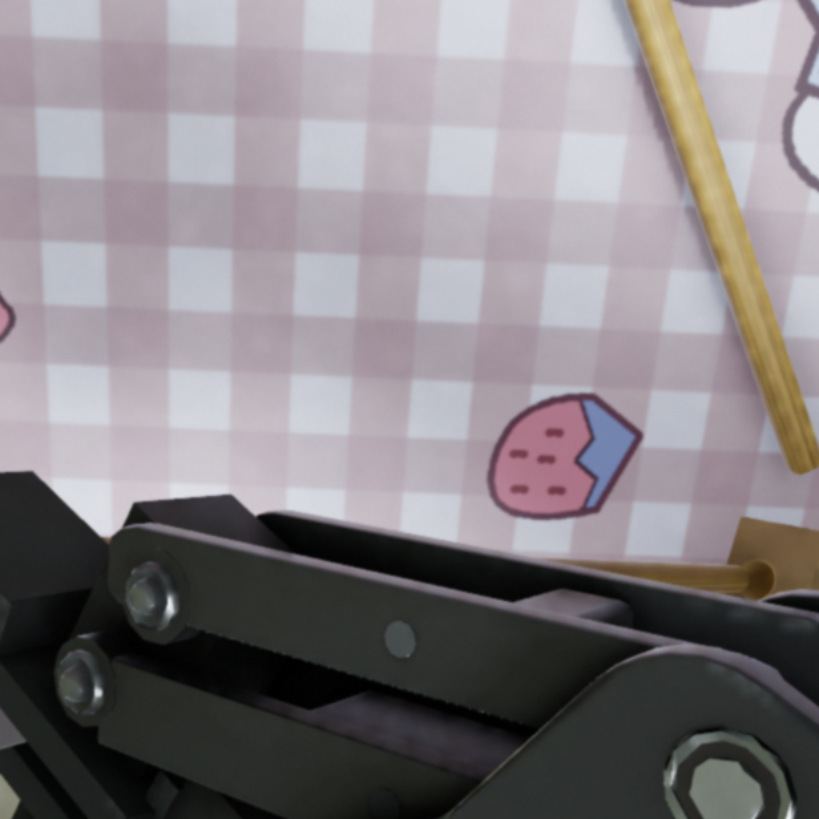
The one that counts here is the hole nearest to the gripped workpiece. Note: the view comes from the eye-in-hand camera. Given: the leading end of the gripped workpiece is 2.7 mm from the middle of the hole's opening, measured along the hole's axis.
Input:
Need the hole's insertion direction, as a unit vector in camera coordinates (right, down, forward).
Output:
[0.74, 0.28, 0.61]

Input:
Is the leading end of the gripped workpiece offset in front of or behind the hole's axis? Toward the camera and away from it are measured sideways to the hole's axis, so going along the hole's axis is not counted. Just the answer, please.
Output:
behind

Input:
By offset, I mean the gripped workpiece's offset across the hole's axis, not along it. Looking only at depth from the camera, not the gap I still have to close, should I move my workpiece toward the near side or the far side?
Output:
Toward the near side.

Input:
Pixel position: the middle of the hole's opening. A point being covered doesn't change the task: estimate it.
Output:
[755, 580]

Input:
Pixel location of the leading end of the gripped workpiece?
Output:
[739, 578]

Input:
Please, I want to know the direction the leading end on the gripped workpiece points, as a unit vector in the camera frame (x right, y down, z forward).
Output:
[0.72, 0.06, 0.69]

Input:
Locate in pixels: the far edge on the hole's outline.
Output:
[738, 572]

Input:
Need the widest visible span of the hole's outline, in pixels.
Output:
40 px

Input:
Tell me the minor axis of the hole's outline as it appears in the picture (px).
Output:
36 px

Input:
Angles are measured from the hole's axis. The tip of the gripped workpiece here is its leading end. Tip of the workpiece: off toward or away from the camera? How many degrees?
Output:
Away, 8°

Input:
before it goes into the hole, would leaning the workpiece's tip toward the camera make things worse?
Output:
no

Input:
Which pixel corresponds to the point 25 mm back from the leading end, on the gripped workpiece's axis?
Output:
[671, 578]

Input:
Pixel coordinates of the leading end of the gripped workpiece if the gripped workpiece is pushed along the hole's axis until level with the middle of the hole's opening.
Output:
[746, 582]
